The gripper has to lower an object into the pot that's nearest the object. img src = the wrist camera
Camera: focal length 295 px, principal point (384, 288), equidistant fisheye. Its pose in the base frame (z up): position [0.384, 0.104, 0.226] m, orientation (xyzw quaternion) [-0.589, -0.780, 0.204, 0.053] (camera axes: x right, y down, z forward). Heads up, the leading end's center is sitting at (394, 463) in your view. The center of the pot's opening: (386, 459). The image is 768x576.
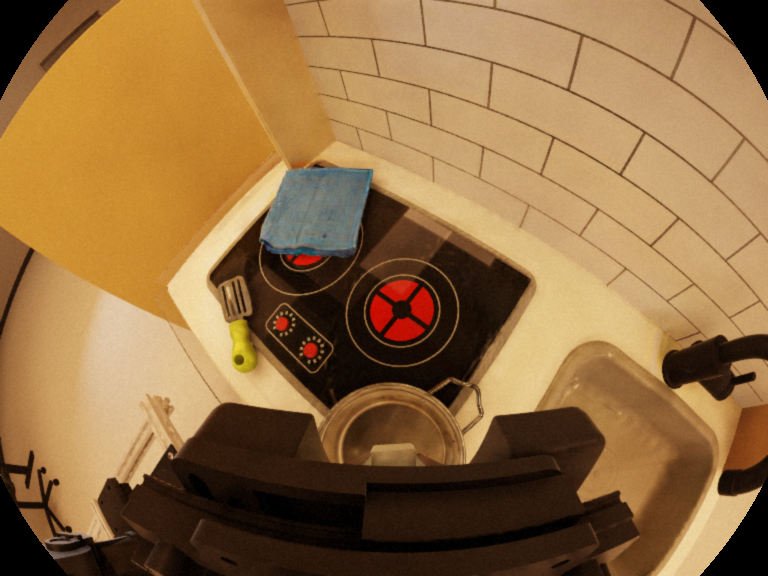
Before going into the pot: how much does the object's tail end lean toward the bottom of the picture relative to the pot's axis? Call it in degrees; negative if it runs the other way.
2
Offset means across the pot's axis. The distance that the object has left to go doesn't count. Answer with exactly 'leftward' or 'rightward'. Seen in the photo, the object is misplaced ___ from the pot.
rightward
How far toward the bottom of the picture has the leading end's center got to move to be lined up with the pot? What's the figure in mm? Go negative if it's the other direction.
0.3
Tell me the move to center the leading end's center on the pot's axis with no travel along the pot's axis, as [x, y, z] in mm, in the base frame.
[2.2, -6.2, 0.0]
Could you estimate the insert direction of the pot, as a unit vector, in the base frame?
[0.00, 0.00, -1.00]
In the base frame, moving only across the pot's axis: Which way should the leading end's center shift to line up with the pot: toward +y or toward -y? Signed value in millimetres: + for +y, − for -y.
-6.2
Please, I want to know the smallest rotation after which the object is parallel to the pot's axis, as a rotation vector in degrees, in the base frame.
[7, 0, 0]
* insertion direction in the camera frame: [0.16, 0.38, 0.91]
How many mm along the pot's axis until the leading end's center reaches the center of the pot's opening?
Unclear from nearly end-on: roughly 0 to 18 mm. A side view would help.
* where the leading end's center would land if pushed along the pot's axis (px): (396, 459)
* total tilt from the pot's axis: 7 degrees
